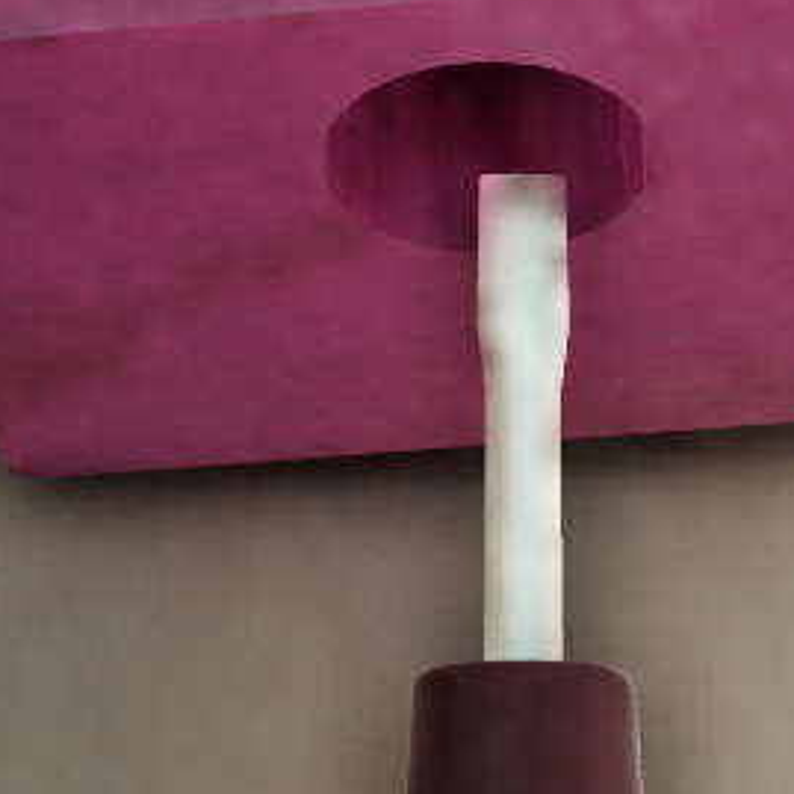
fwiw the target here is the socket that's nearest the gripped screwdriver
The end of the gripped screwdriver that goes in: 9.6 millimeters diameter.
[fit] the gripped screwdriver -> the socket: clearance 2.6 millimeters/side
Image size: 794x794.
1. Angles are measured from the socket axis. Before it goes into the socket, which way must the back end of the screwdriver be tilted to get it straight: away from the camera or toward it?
The back end must be tilted 12° toward the camera.

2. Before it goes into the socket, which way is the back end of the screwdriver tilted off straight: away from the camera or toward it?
The back end is tilted 12° away from the camera.

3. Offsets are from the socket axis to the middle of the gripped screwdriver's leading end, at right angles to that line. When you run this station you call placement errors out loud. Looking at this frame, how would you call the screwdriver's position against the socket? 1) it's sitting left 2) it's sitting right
2

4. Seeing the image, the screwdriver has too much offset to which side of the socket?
The right
